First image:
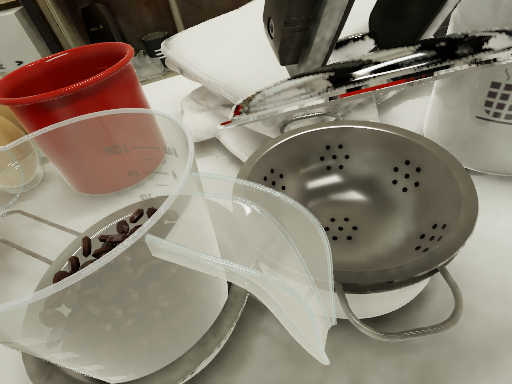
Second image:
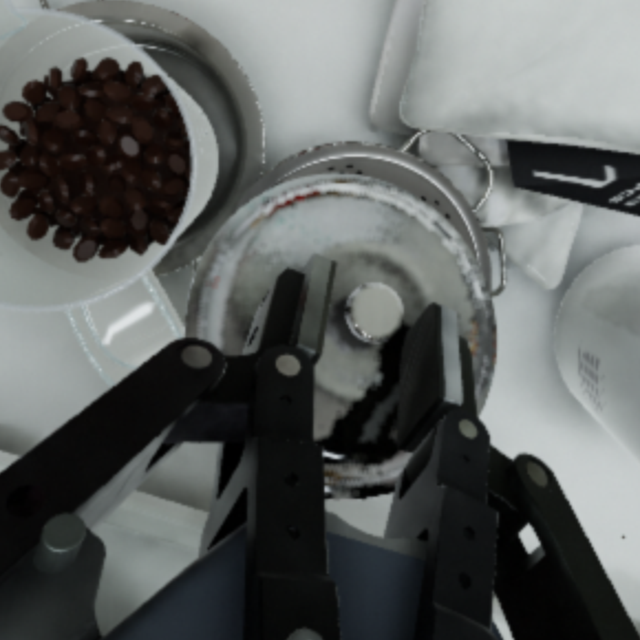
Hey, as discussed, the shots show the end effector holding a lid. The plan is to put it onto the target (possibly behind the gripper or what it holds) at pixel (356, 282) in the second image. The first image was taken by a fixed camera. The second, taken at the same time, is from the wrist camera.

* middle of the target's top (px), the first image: (343, 180)
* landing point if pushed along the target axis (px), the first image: (351, 185)
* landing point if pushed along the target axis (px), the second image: (353, 295)
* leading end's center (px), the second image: (355, 323)
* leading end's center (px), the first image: (358, 97)
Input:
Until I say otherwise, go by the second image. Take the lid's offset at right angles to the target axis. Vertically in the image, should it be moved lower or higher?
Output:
Higher
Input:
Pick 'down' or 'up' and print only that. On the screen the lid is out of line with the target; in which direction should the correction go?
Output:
up
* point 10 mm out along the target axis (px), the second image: (356, 288)
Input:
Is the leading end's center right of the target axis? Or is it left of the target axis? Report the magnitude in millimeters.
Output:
left, 1 mm
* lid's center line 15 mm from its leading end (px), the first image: (351, 50)
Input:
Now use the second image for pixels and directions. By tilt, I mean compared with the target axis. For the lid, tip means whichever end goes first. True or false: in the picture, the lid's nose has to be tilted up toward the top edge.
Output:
True
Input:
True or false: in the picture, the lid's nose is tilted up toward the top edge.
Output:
False
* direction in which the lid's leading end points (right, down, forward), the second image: [-0.44, 0.35, 0.82]
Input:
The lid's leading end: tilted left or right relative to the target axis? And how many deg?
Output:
left, 18.1°
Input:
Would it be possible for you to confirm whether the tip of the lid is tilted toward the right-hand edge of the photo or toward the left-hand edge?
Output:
It is tilted toward the left-hand edge.
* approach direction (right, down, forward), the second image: [-0.16, -0.06, 0.99]
